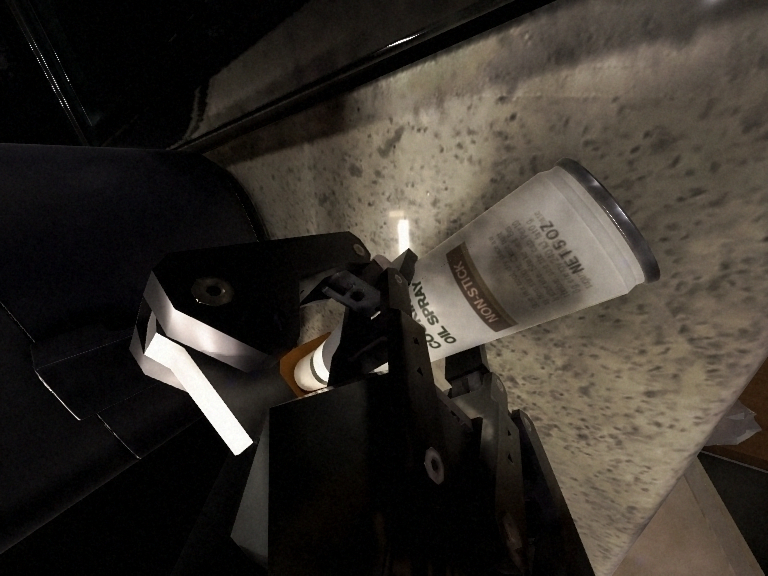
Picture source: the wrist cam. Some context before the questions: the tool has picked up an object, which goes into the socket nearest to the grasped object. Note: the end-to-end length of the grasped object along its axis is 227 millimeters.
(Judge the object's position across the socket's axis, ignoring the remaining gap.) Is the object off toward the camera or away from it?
toward
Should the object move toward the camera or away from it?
away
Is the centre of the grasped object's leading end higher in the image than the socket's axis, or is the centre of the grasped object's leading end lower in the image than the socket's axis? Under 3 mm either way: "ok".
ok
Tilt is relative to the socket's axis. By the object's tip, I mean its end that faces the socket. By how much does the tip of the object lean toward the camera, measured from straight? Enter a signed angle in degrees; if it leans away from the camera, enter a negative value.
3°
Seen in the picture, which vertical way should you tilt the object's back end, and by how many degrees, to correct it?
Down, 2°
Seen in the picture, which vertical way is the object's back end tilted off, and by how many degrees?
Up, 2°
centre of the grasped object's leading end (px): (308,373)
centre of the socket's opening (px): (313,374)
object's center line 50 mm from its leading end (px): (337,358)
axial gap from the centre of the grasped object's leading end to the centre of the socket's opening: 2.2 mm
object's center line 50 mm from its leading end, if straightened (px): (335,362)
